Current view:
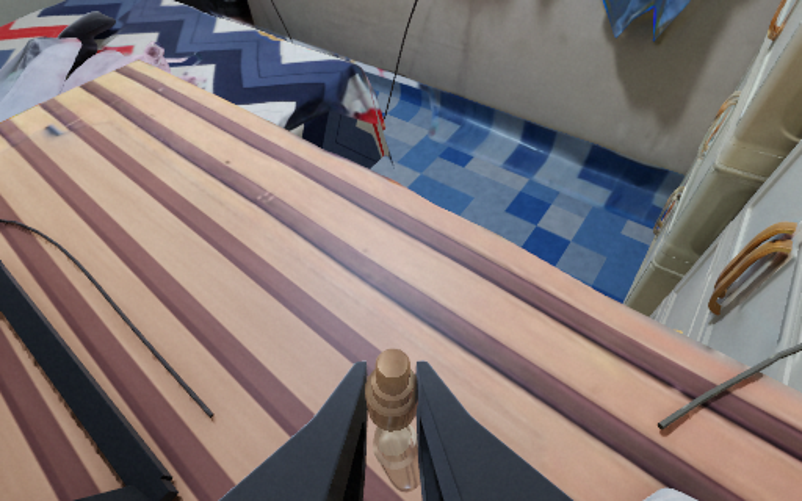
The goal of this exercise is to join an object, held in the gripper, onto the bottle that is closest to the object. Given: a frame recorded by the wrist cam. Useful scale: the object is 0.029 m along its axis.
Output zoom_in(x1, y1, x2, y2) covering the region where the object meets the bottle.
zoom_in(330, 320, 490, 480)
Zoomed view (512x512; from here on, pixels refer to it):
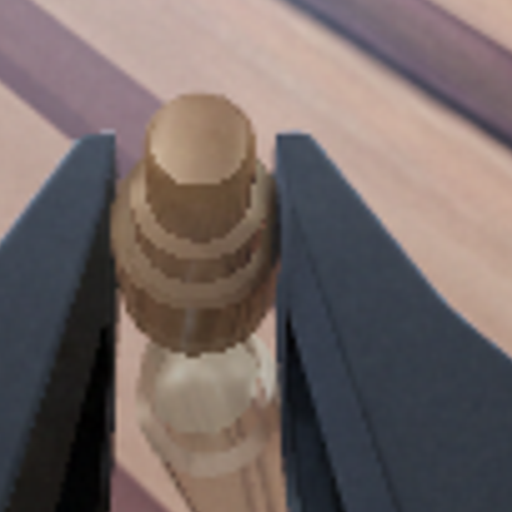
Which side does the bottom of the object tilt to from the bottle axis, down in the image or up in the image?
down
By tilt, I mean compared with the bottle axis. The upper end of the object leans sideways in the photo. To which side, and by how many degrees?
Right, 5°
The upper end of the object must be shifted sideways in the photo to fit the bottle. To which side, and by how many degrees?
Left, 5°
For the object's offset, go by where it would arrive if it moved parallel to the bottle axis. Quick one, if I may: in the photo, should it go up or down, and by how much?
Down, 6.7 mm
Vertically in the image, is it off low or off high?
High
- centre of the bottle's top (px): (199, 368)
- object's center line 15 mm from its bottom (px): (198, 210)
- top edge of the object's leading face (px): (199, 193)
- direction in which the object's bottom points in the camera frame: [-0.02, 0.62, 0.78]
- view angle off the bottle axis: 13°
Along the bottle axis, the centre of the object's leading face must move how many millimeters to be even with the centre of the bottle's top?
Hard to tell from nearly end-on: probably 3 to 16 mm. A side view would help.
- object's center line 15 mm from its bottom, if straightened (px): (181, 216)
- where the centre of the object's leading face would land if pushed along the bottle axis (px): (203, 290)
